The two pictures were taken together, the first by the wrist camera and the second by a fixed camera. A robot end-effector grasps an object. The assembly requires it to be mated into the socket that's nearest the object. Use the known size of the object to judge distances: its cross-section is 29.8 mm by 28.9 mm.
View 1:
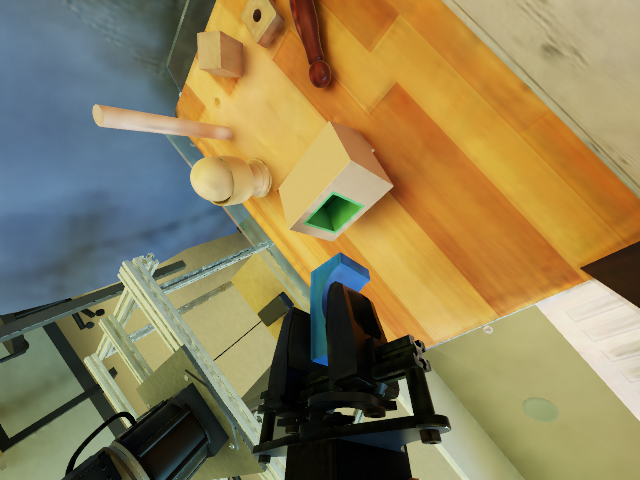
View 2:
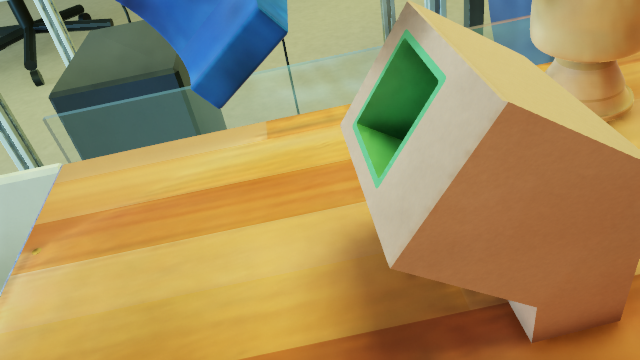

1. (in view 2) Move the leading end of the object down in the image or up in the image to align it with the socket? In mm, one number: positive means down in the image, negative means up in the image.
0.1
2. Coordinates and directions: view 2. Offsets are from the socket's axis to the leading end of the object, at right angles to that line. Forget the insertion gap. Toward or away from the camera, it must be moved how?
Toward the camera
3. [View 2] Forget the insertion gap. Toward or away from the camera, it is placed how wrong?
Too far away from the camera
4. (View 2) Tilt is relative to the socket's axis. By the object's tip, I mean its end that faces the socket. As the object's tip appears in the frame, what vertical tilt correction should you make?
Tip tilted up
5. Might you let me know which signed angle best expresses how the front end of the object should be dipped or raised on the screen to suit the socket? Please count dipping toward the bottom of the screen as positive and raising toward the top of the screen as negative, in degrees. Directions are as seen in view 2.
-16°
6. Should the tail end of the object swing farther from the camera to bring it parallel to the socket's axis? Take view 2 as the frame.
yes
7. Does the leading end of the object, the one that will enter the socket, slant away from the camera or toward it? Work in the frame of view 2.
away
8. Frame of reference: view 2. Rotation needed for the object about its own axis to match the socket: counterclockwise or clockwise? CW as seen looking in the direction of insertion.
counterclockwise
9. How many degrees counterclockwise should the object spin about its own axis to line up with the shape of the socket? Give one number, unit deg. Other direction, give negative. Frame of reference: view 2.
4
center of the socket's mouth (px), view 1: (334, 214)
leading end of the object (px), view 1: (339, 270)
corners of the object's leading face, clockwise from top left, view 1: (310, 272), (340, 250), (369, 269), (338, 287)
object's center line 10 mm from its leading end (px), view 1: (340, 282)
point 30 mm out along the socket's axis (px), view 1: (347, 247)
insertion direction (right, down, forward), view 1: [-0.26, -0.79, 0.56]
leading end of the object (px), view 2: (255, 51)
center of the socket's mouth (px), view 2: (392, 105)
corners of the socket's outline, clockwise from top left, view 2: (404, 37), (439, 81), (378, 179), (356, 123)
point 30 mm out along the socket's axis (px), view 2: (292, 66)
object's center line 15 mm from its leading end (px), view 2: (211, 16)
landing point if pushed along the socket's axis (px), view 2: (369, 95)
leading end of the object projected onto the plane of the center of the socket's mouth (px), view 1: (325, 230)
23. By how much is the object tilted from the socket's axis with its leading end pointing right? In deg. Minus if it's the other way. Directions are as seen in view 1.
11
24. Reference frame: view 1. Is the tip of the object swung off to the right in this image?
Yes.
